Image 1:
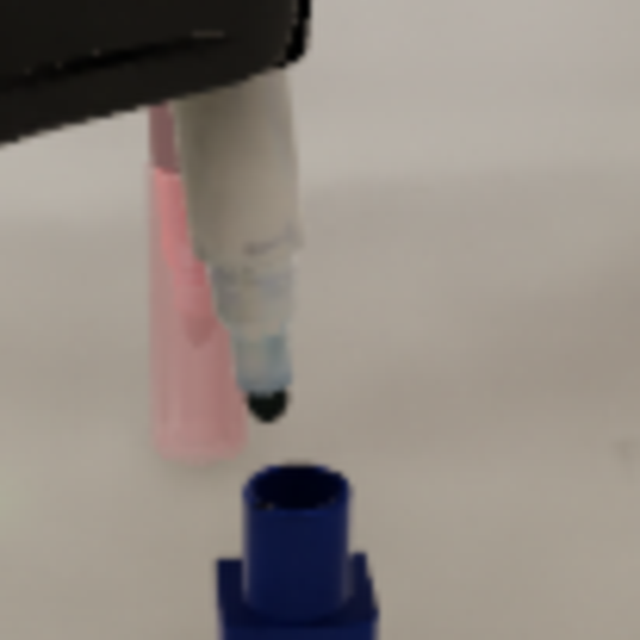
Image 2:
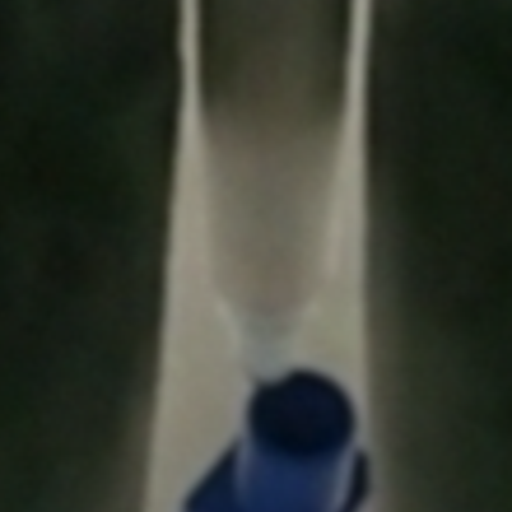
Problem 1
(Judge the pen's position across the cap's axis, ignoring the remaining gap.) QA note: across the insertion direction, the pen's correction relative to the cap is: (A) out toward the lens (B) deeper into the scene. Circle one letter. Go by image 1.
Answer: A
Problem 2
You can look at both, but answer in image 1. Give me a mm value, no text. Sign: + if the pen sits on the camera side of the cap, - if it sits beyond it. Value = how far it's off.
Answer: -2.3
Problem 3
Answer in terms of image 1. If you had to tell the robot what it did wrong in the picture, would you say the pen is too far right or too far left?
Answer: I'd say it's too far left.
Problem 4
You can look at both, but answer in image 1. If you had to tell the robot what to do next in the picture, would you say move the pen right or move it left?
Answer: I'd say move it right.
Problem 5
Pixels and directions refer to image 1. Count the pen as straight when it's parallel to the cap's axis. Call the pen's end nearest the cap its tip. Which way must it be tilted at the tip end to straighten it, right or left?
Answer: left
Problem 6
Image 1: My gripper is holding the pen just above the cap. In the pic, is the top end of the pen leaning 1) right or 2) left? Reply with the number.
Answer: 2
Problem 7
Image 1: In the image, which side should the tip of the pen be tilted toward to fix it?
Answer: Left
